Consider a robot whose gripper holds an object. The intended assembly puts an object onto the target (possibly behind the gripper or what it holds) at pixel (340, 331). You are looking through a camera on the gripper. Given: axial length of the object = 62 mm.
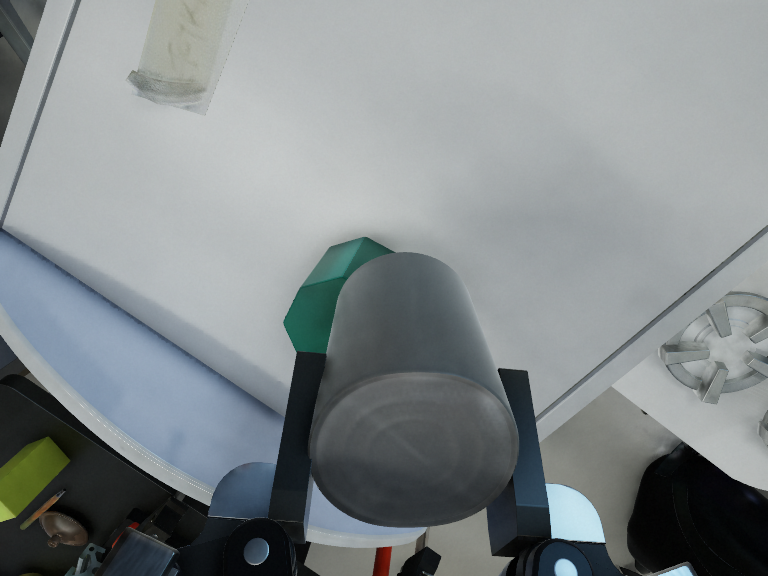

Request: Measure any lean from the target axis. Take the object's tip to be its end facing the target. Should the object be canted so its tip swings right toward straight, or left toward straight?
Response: Right
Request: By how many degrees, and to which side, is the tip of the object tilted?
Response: 8° to the left
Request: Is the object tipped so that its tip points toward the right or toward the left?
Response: Its tip points toward the left.
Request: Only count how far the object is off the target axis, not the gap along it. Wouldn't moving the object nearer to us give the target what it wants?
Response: No
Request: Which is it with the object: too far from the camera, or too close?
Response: Too close to the camera, 16.9 mm.
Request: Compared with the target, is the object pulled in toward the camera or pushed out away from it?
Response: Pulled in
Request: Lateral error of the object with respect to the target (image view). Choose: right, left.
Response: Right
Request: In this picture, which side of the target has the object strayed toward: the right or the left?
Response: It has strayed toward the right.
